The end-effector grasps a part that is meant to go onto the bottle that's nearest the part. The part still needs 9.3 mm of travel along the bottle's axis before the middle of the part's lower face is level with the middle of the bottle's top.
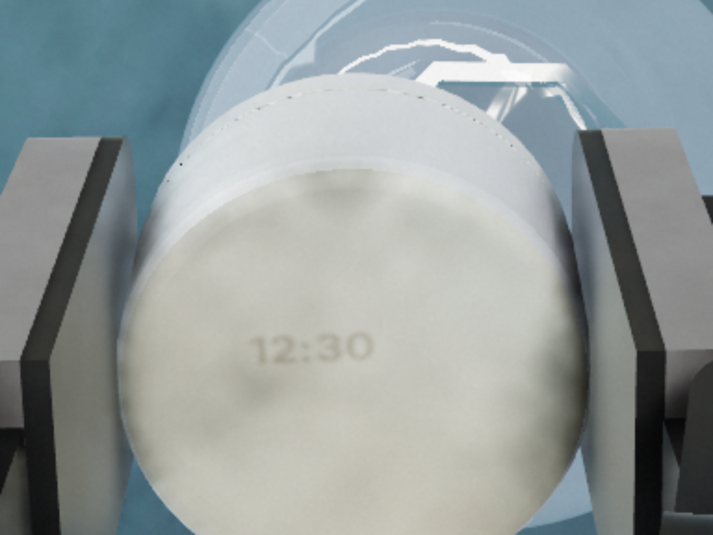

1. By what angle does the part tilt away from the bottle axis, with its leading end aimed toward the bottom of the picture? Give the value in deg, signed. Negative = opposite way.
-22.0

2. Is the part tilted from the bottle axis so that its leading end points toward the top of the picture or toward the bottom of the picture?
Up

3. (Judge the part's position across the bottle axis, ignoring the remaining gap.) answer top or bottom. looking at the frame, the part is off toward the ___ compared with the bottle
bottom

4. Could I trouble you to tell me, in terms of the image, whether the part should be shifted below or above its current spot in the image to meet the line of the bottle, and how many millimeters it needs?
Above, 3.5 mm

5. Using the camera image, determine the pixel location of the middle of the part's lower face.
[356, 275]

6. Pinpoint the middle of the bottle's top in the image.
[498, 223]

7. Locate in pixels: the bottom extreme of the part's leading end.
[357, 468]

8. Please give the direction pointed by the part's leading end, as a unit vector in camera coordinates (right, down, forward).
[0.00, -0.30, 0.95]

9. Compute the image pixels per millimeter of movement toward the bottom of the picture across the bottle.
13.1

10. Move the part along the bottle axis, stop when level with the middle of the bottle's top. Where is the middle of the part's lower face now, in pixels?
[358, 268]

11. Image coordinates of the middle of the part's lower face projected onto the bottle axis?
[504, 227]
